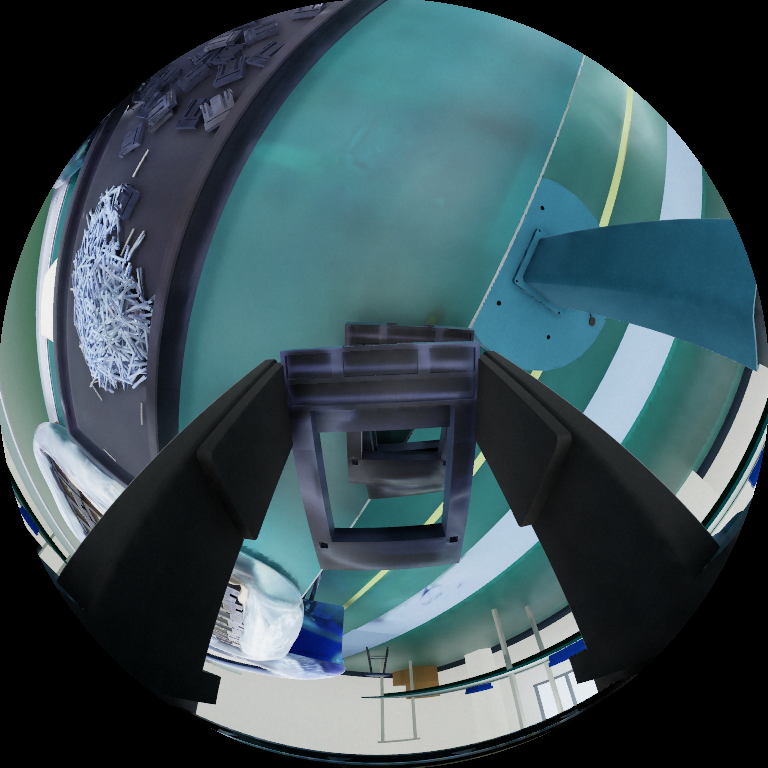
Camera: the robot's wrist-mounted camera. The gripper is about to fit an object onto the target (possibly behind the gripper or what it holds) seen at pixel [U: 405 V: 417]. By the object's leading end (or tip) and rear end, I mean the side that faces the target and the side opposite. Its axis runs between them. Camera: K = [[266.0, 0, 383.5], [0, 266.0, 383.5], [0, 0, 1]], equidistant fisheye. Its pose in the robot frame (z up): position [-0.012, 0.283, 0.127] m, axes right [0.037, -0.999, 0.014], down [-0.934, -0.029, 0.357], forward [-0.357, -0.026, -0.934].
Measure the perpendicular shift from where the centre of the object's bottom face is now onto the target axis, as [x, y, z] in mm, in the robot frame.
[0.1, -9.4, 0.0]
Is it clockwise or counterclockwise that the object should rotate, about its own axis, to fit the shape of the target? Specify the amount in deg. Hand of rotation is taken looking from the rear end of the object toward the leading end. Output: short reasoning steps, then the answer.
Across its leading end, its midline runs from [305, 473] to [465, 466]
Matched to the target, that would run from [304, 468] to [464, 471]
So it's rolled about 4° counterclockwise
=> 4 deg clockwise
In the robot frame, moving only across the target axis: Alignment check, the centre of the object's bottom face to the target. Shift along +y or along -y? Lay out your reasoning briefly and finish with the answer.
Move right ≈ 9.3 mm, along [0.15, -0.99, 0.00]
Move to the far side ≈ 1.3 mm, along [-0.99, -0.15, 0.00]
y: 9.3 × -0.99 + 1.3 × -0.15 = -9.4 mm
=> -y
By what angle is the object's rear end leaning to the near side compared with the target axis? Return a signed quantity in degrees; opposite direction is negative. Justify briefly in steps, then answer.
Leading end at [385, 472]
10 mm back along its center line: [386, 489]
If it were straight, that would be at [386, 494]
The difference has a component of 4.0 px to the near side
At about 2.46 px/mm, that's 4.0 / 2.46 = 1.6 mm
Its rear end leans asin(1.6 / 10) = 9° that way, so its leading end points to the far side
=> +9
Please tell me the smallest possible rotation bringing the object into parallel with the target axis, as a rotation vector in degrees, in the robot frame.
[0, -10, 0]
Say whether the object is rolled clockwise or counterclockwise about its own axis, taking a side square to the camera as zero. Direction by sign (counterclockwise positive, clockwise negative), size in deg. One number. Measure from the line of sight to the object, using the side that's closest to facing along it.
0
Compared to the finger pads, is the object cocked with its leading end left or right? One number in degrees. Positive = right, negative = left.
0
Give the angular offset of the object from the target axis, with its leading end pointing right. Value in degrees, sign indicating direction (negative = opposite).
-1
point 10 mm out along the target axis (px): [407, 428]
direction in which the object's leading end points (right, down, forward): [-0.02, -0.20, 0.98]
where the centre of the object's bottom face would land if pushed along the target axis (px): [383, 417]
